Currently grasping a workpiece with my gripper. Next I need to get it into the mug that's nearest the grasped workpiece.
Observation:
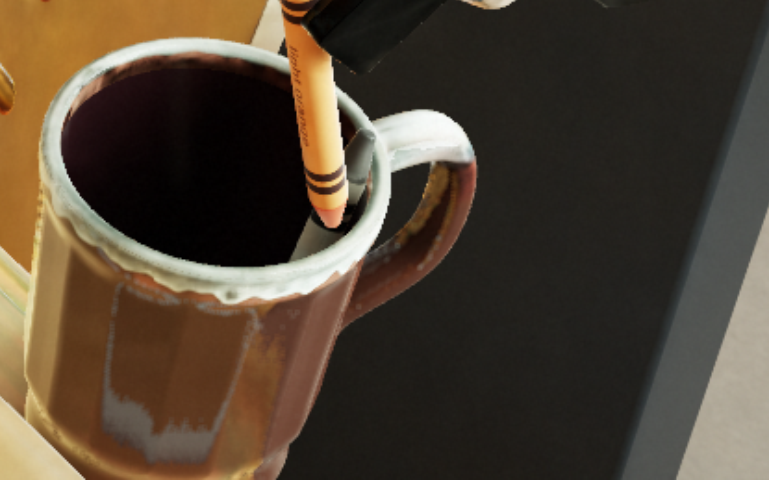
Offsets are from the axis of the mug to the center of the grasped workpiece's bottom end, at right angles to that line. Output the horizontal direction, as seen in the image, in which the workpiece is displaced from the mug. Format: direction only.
right
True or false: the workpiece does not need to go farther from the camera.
False
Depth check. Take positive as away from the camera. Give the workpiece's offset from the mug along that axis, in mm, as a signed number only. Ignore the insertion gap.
-20.2
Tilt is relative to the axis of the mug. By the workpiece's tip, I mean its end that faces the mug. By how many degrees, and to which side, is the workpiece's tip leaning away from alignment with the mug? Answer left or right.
12.1 degrees, right
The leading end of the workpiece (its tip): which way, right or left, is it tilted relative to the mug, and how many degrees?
Right, 12.1°
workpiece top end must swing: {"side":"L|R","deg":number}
{"side":"R","deg":12.1}
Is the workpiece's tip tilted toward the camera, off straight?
No.
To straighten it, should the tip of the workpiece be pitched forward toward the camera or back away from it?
The tip should be pitched forward toward the camera.
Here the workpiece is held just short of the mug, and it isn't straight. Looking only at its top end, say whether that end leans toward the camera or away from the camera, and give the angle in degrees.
Toward the camera, 15.2°
